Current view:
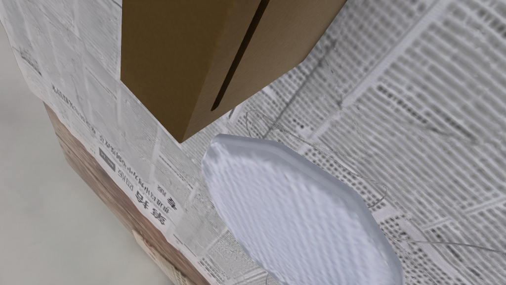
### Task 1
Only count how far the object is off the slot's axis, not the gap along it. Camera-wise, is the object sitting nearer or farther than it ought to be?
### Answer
nearer

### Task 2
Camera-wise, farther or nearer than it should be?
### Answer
Nearer

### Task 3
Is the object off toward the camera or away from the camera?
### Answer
toward the camera

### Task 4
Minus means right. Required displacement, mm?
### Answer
-19.7 mm
